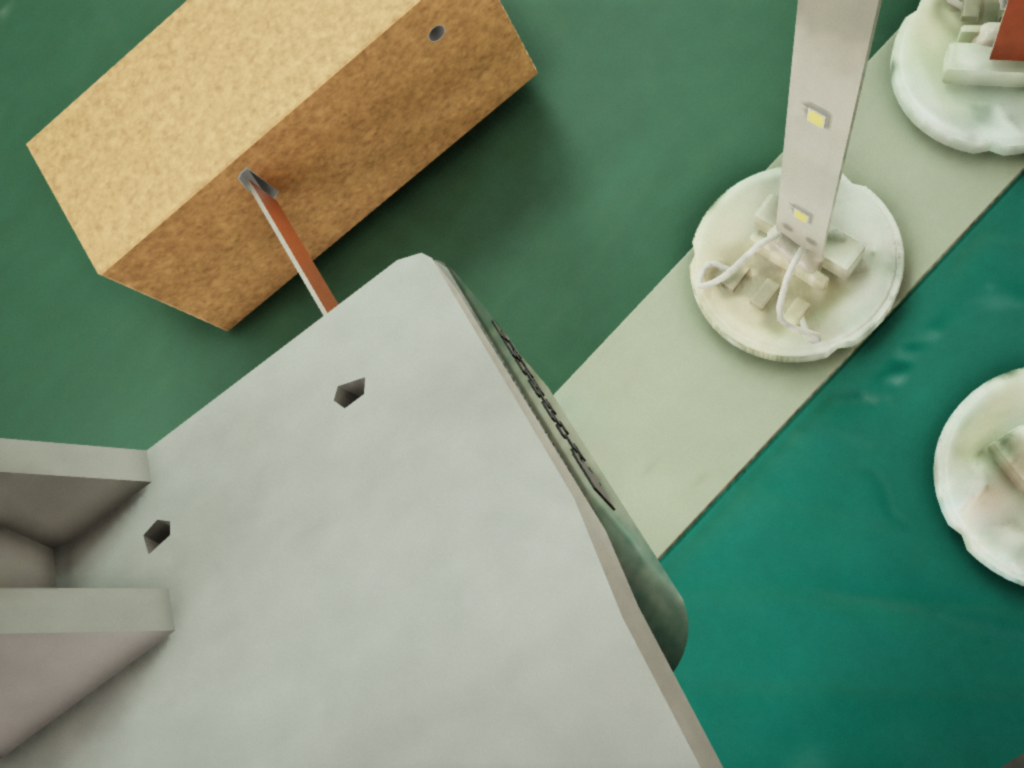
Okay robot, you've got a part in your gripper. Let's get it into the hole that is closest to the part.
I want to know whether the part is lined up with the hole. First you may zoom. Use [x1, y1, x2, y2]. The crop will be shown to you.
[210, 130, 380, 300]
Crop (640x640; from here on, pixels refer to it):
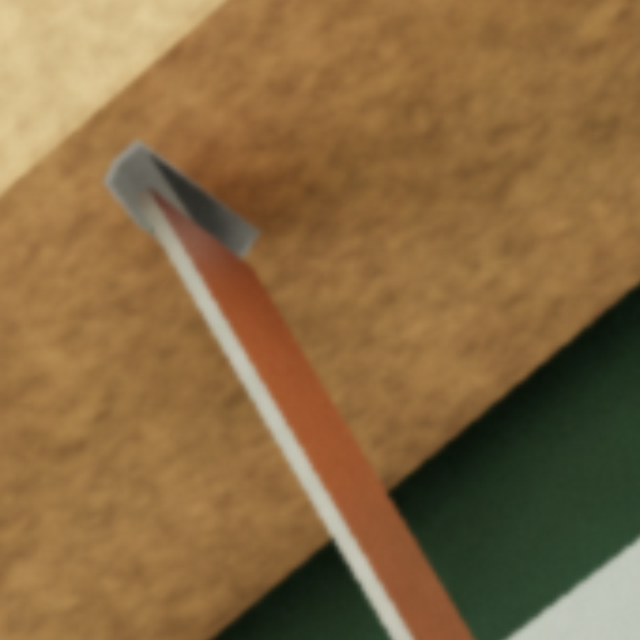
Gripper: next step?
Tilt the part's back end 4° right and 2° to the far side, pivoting on its leading end. Move the part 0.7 mm to the near side. Then guide it straight in.
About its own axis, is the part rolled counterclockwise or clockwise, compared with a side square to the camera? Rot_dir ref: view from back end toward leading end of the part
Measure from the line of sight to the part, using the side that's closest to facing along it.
counterclockwise
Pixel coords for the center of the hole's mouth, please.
[177, 212]
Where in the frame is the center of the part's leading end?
[193, 230]
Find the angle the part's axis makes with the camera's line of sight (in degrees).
50°
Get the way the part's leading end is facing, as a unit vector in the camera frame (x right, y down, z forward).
[-0.49, -0.78, 0.38]
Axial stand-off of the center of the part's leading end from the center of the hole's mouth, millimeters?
1.0 mm
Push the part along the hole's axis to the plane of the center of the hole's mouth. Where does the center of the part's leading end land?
[185, 217]
